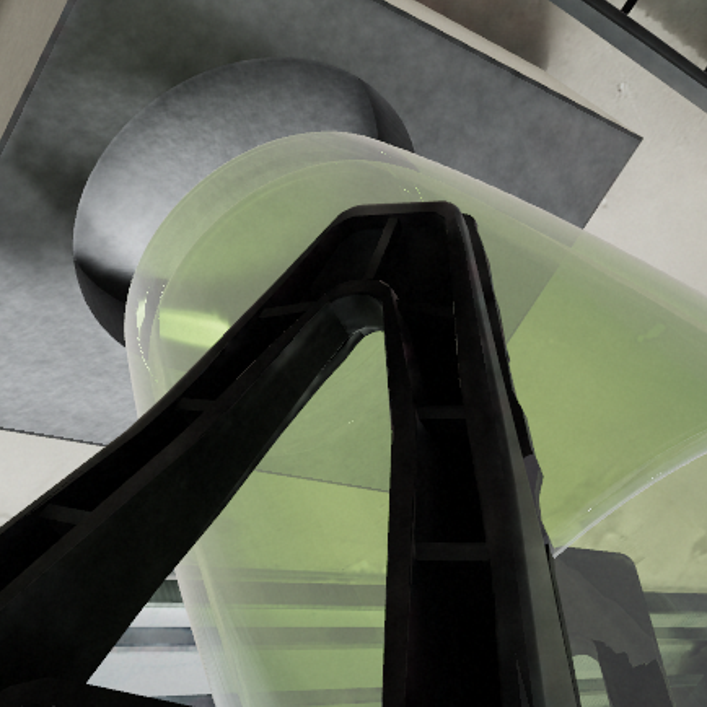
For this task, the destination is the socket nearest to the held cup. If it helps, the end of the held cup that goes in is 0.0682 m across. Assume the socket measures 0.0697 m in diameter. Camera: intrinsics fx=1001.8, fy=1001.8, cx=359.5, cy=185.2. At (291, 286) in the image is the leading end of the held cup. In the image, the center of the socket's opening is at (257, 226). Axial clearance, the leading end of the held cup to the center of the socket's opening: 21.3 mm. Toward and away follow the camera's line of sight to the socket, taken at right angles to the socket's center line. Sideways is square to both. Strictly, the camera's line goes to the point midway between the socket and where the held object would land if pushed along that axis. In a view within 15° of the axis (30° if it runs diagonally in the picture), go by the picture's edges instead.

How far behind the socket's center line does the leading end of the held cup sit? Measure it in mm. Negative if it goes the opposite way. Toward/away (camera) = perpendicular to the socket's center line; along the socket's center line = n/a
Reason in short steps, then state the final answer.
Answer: Leading end at (291, 286), socket at (257, 226)
Gap along the axis ≈ 21.3 mm
Pushed straight in, it lands at (253, 227)
Its miss has a component of 2.1 px toward the viewer
Scale that way ≈ 4.18 px/mm
Offset = 2.1 / 4.18 = 0.5 mm
Answer: -0.5
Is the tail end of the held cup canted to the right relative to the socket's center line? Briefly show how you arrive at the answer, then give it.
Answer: Leading end at (291, 286)
50 mm back along its center line: (445, 471)
If it were straight, that would be at (419, 485)
The difference has a component of 28.8 px to the right
At about 7.31 px/mm, that's 28.8 / 7.31 = 3.9 mm
Its tail end leans asin(3.9 / 50) = 4° that way, so its leading end points to the left
Answer: yes
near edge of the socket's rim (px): (168, 89)
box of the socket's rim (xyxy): [74, 58, 418, 373]
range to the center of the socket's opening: 19.5 cm
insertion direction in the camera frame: [-0.40, -0.46, 0.79]
